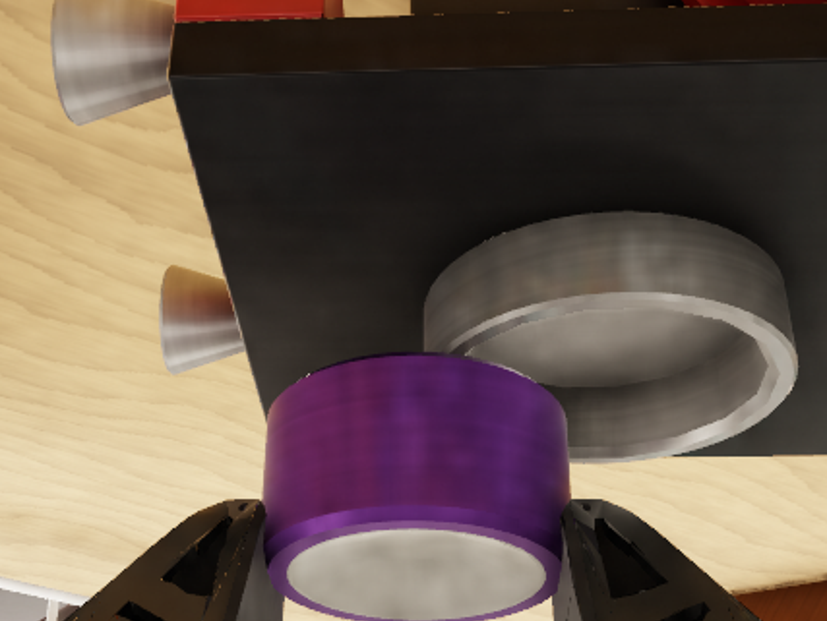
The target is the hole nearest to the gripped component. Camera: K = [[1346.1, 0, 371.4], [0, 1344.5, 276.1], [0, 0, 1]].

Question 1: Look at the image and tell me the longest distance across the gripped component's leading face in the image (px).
297
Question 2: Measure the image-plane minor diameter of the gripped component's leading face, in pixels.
134
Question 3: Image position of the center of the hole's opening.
[608, 389]
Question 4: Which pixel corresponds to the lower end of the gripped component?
[416, 419]
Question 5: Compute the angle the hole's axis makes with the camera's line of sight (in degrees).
63.3
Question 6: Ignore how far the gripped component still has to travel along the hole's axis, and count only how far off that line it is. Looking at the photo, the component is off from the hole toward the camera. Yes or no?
Yes
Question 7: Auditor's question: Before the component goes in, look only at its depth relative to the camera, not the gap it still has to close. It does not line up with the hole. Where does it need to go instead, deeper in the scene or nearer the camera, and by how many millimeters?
Deeper in the scene, 2.6 mm
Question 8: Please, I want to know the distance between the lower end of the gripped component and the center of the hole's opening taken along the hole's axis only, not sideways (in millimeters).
2.9
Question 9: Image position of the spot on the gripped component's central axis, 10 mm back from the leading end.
[415, 578]
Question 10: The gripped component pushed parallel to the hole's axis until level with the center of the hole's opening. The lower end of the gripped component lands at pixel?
[416, 376]
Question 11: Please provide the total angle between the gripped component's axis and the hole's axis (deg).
1.0
